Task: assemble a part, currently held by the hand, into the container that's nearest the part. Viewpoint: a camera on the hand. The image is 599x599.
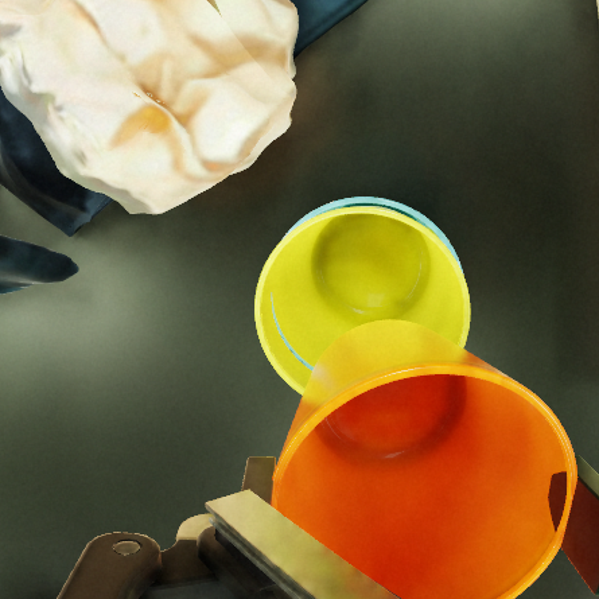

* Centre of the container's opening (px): (361, 315)
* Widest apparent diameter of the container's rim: 204 px
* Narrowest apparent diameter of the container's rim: 194 px
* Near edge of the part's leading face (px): (393, 323)
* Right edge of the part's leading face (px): (455, 396)
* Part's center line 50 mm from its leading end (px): (407, 455)
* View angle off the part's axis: 22°
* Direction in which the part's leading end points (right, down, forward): [-0.01, -0.28, 0.96]
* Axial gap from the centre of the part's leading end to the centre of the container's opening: 6.2 mm
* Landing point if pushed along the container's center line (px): (386, 385)
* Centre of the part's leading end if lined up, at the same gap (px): (360, 321)
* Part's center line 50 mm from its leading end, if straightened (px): (382, 464)
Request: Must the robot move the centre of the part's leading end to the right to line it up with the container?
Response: No
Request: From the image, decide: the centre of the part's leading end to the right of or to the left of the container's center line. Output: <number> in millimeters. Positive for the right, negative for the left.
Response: +11.6
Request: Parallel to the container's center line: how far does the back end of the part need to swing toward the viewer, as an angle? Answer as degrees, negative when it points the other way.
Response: -4
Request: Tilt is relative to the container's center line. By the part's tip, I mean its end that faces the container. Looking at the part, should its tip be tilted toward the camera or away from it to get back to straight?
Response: toward
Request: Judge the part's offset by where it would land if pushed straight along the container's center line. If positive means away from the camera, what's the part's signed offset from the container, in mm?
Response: +26.0 mm
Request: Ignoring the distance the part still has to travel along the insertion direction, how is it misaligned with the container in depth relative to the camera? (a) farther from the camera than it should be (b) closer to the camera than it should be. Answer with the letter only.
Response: a
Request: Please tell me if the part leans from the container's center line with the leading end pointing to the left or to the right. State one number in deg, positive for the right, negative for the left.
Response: -8
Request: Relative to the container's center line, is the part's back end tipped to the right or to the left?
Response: Right
